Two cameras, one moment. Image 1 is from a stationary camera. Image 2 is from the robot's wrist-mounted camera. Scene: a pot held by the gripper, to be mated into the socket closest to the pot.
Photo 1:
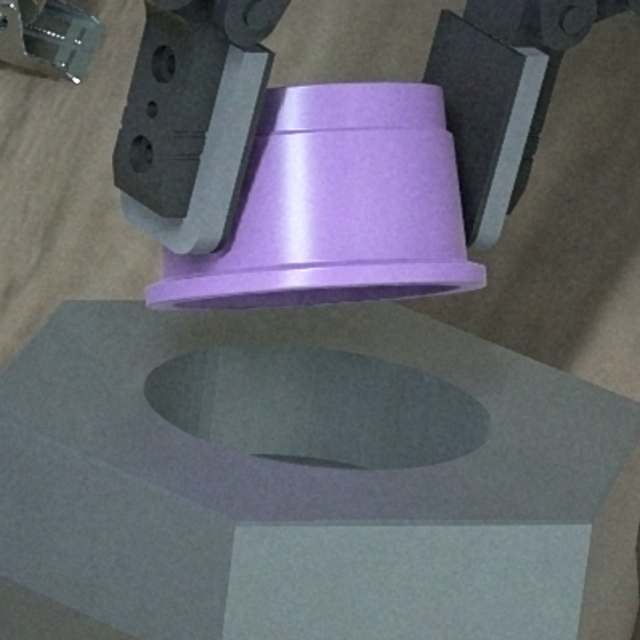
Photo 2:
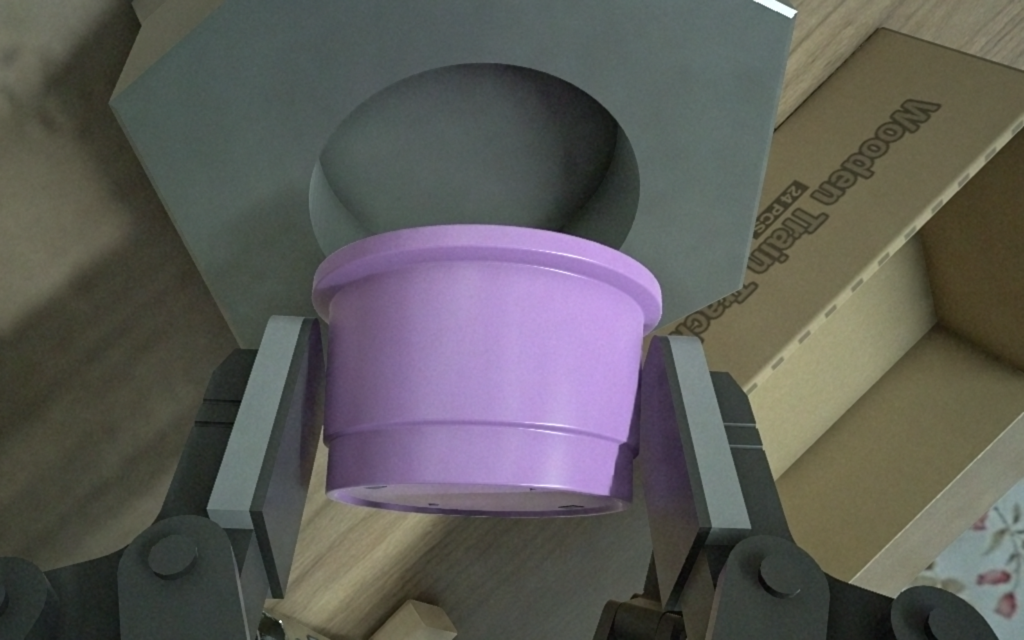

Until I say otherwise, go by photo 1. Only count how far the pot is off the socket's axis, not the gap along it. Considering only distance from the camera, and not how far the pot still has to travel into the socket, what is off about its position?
It is too far from the camera
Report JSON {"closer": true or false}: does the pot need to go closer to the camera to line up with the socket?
{"closer": true}
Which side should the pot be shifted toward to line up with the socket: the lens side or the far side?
the lens side
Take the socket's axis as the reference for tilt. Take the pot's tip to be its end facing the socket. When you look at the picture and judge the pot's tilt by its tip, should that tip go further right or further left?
The tip should go further left.
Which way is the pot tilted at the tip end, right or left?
Right
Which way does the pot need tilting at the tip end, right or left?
Left
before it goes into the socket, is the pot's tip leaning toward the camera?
yes
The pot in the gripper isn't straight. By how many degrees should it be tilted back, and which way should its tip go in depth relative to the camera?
22°, tip away from the camera
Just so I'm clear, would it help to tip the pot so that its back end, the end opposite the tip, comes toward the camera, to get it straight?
Yes
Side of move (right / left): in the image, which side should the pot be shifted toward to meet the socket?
Right
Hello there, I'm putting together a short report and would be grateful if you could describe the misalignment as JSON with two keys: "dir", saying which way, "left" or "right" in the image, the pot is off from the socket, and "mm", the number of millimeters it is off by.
{"dir": "left", "mm": 3}
